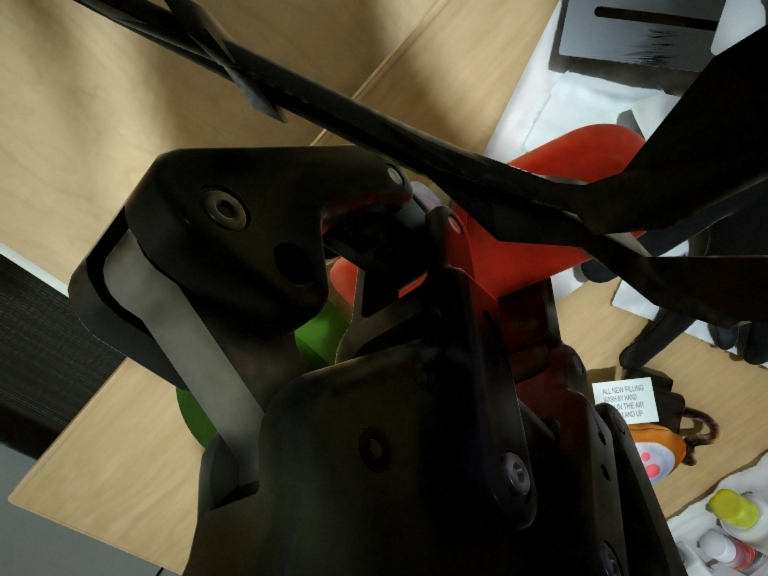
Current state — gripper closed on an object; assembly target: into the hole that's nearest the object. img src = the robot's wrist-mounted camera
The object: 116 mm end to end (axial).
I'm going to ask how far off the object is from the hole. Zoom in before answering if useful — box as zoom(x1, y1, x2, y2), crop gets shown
zoom(190, 140, 580, 530)
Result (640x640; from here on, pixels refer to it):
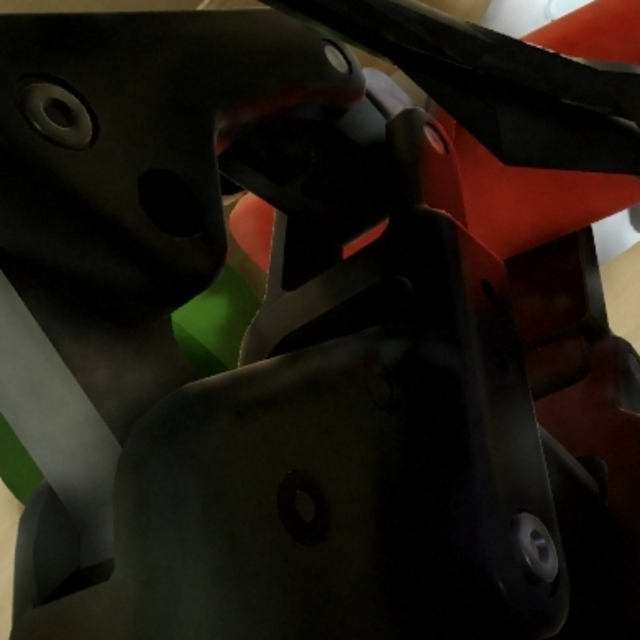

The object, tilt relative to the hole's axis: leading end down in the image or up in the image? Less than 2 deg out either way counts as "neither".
neither

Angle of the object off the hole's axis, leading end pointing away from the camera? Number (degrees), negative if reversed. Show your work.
Leading end at (289, 258)
50 mm back along its center line: (433, 191)
If it were straight, that would be at (439, 185)
The difference has a component of 7.5 px toward the camera
At about 2.36 px/mm, that's 7.5 / 2.36 = 3.2 mm
Its tail end leans asin(3.2 / 50) = 4° that way, so its leading end points away from the camera
So: 4

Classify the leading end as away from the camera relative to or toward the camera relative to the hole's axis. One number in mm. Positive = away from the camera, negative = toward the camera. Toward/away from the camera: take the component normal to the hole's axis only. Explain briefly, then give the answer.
Leading end at (289, 258), hole at (174, 369)
Gap along the axis ≈ 27.6 mm
Pushed straight in, it lands at (226, 289)
Its miss has a component of 79.7 px away from the camera
Scale that way ≈ 2.91 px/mm
Offset = 79.7 / 2.91 = 27.4 mm
So: 27.4
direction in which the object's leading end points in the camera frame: [-0.65, 0.30, 0.70]
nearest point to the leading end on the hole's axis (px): (239, 343)
